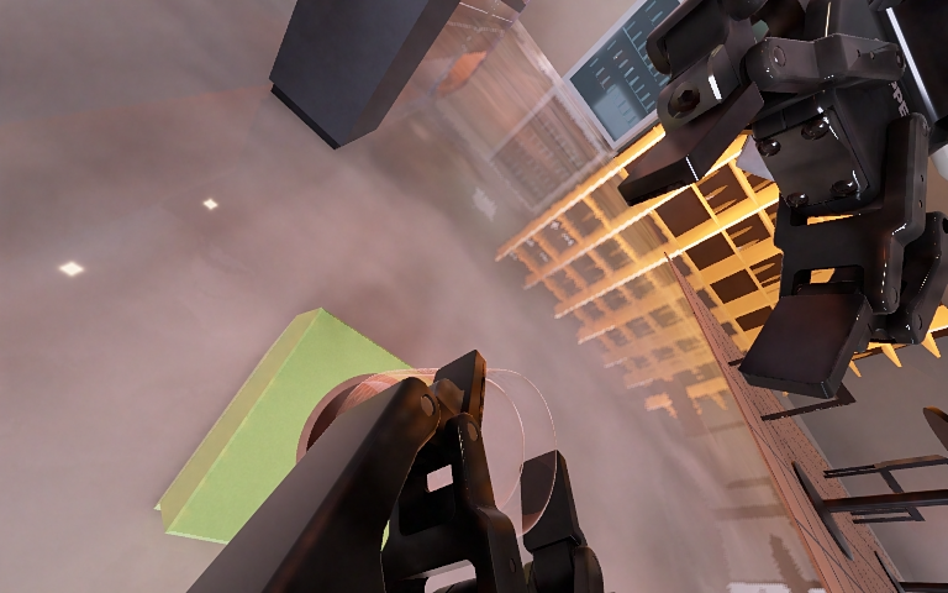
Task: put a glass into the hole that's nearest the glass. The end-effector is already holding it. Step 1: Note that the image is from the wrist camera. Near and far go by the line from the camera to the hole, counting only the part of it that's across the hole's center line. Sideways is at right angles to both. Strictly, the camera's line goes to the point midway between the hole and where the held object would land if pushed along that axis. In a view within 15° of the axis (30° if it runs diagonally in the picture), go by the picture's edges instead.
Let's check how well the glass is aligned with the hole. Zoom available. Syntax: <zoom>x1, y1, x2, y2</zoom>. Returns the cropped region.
<zoom>220, 190, 600, 570</zoom>
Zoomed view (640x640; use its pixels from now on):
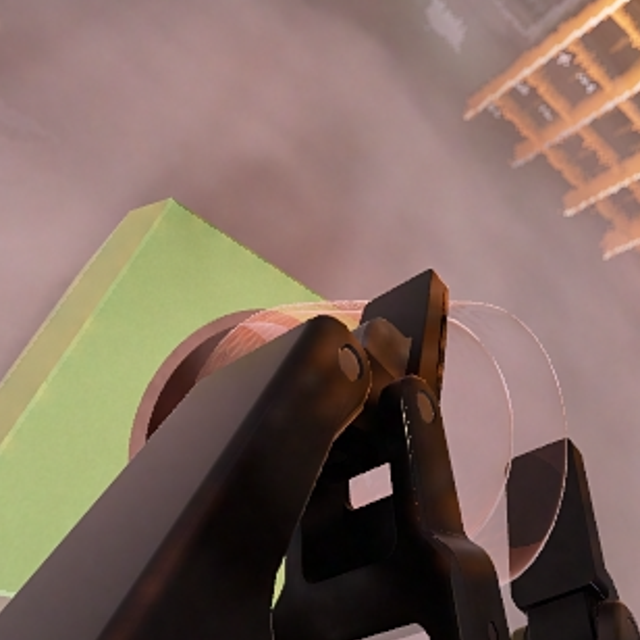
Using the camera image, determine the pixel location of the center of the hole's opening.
(249, 423)
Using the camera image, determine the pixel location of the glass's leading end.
(294, 416)
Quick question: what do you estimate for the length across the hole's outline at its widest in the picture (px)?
227 px
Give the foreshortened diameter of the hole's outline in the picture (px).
171 px
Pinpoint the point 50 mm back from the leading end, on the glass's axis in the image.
(381, 424)
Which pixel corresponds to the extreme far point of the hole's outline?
(324, 444)
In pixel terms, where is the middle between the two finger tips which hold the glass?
(480, 367)
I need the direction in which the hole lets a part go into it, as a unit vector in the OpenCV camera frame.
[-0.72, 0.15, 0.68]
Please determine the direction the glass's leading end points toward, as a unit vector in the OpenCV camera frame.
[-0.68, 0.26, 0.69]
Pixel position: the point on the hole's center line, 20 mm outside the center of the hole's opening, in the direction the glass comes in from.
(276, 432)
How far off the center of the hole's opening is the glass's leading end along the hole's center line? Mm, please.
35 mm
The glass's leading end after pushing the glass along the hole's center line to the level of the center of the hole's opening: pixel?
(245, 403)
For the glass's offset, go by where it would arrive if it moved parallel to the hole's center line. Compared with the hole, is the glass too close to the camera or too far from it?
Too close
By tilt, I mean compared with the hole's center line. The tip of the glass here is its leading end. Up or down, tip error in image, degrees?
Down 4.1°
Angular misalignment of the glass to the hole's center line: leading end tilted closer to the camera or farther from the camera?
Farther
